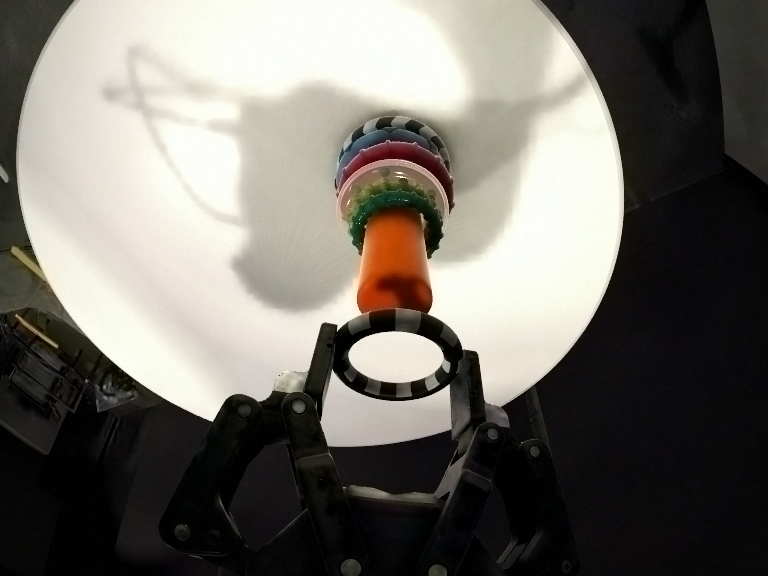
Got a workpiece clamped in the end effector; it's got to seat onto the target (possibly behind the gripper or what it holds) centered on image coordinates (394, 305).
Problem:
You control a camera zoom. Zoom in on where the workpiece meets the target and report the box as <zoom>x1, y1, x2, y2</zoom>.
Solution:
<zoom>330, 260, 550, 480</zoom>
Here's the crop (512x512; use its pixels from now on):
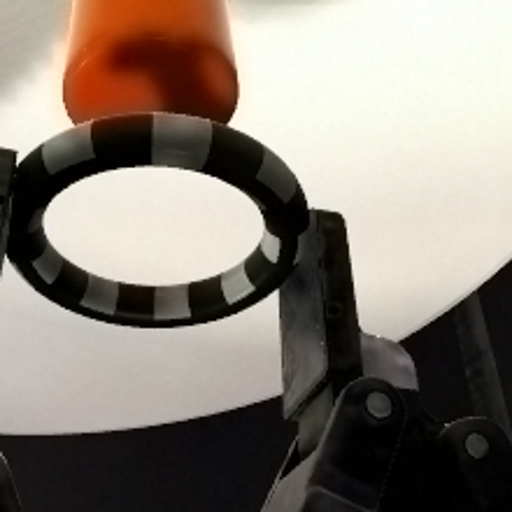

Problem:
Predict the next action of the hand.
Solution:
It's lined up and straight, so guide it straight on.
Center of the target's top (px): (150, 104)
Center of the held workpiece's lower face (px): (153, 214)
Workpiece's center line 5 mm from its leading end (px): (153, 234)
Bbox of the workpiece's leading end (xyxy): [7, 107, 300, 295]
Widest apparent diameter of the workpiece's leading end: 293 px
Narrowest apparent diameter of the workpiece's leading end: 188 px
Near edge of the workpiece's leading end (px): (153, 106)
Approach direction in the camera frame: [0.02, -0.66, 0.75]
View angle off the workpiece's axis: 50 degrees

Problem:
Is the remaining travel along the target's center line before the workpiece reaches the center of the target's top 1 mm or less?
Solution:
No
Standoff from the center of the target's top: 32.8 mm
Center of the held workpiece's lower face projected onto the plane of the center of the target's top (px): (153, 98)
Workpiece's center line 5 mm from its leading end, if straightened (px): (153, 234)
